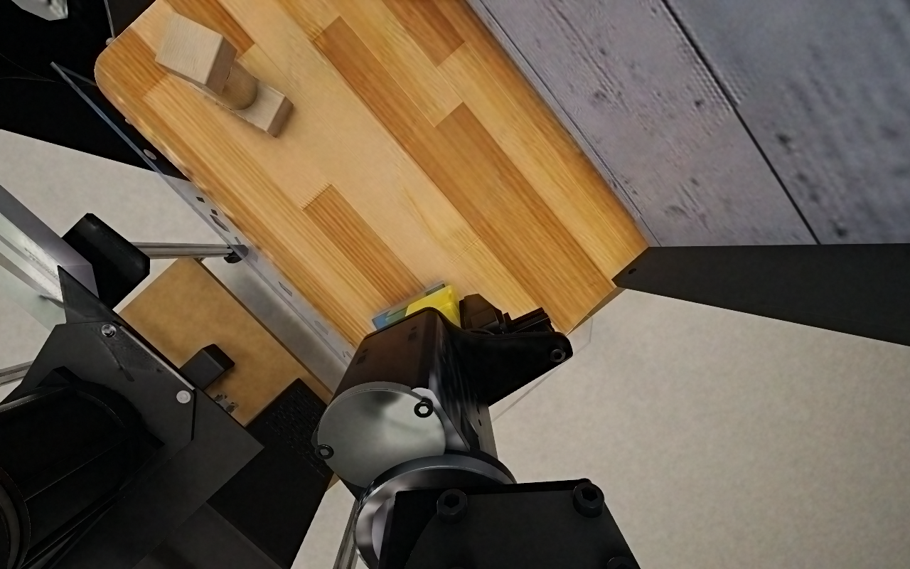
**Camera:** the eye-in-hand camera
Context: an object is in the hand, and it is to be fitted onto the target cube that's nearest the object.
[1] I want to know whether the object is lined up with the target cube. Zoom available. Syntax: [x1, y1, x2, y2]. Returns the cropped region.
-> [330, 210, 510, 390]
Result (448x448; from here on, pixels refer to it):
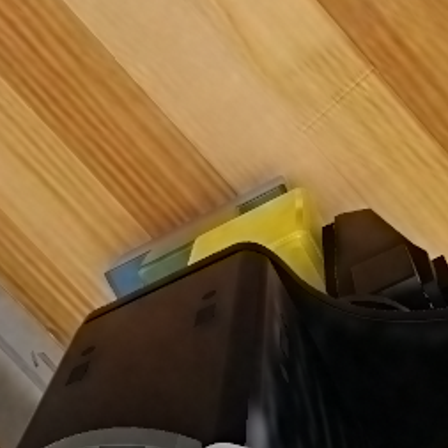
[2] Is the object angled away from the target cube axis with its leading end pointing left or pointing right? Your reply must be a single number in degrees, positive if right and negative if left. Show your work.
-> Leading end at [277, 263]
10 mm back along its center line: [276, 281]
If it were straight, that would be at [278, 272]
The difference has a component of 1.5 px left
At about 4.43 px/mm, that's 1.5 / 4.43 = 0.3 mm
Its rear end leans asin(0.3 / 10) = 2° that way, so its leading end points right
=> 2
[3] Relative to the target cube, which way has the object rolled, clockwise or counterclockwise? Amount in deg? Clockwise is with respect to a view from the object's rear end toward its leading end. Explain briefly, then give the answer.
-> Across its leading end, its midline runs from [222, 290] to [333, 236]
Matched to the target cube, that would run from [222, 289] to [333, 237]
So it's rolled about 1° counterclockwise
=> 1° counterclockwise
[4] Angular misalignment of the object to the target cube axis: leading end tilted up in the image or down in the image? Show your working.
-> Leading end at [277, 263]
10 mm back along its center line: [276, 281]
If it were straight, that would be at [278, 272]
The difference has a component of 8.9 px down in the image
At about 4.34 px/mm, that's 8.9 / 4.34 = 2.1 mm
Its rear end leans asin(2.1 / 10) = 12° that way, so its leading end points up in the image
=> up
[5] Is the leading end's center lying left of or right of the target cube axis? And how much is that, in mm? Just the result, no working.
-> 17.2 mm right
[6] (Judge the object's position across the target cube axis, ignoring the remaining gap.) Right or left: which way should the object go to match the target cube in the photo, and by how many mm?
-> Left, 17.2 mm
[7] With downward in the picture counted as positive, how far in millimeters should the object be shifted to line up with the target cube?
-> +12.4 mm
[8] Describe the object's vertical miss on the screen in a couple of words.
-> Too far up
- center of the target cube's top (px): [210, 296]
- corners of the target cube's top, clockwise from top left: [133, 271], [233, 220], [286, 320], [188, 371]
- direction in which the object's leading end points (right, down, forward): [-0.02, -0.31, 0.95]
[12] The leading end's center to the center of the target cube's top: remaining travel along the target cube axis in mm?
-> Unclear from nearly end-on: roughly 9 to 31 mm. A look from the side would help.
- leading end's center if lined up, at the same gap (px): [205, 315]
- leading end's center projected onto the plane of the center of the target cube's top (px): [276, 248]
